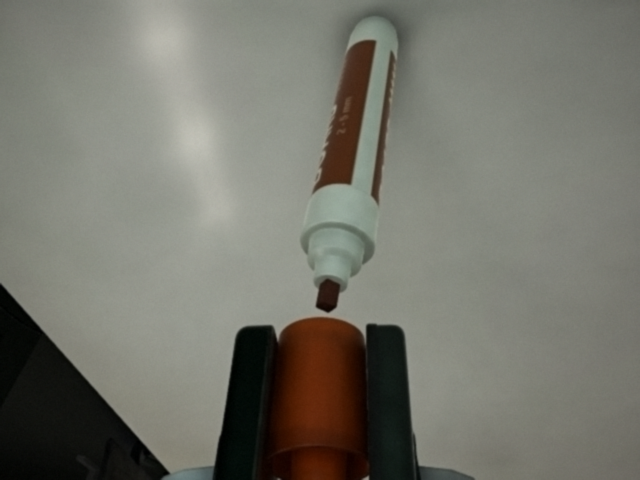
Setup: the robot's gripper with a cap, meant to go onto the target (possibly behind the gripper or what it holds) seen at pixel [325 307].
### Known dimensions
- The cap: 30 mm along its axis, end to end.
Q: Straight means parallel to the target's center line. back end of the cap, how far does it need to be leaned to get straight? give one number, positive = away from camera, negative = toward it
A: +4°
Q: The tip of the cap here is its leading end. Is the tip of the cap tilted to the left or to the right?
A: The tip is tilted to the left.
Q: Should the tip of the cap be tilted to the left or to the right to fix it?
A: The tip should be tilted to the right.
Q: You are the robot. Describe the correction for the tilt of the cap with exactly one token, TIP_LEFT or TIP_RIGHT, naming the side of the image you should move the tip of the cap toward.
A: TIP_RIGHT
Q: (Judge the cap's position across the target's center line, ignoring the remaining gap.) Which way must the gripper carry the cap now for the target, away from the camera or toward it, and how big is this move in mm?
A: Toward the camera, 1.9 mm.
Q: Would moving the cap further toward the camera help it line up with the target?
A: Yes
